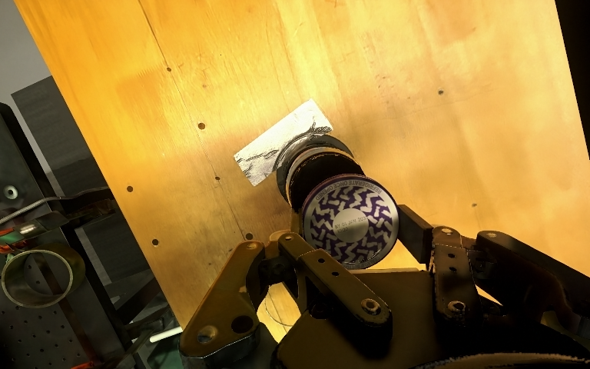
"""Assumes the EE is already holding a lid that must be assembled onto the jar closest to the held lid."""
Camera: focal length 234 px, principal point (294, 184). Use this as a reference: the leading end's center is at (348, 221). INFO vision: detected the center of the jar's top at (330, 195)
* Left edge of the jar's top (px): (289, 195)
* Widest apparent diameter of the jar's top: 82 px
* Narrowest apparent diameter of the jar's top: 78 px
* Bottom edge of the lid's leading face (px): (346, 266)
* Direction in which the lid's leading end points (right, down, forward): [0.02, -0.17, 0.99]
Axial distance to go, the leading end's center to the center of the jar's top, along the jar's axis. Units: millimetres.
Can't tell exactly from nearly end-on: probably 0 to 16 mm. A side view would help.
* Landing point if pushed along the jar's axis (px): (344, 215)
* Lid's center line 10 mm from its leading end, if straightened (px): (351, 226)
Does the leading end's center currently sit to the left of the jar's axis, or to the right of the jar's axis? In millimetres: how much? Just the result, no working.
Right, 10.9 mm
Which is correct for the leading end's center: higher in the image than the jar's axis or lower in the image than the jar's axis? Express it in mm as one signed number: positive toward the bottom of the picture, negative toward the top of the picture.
+15.7
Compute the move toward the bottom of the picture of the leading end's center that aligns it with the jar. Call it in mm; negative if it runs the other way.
-15.7
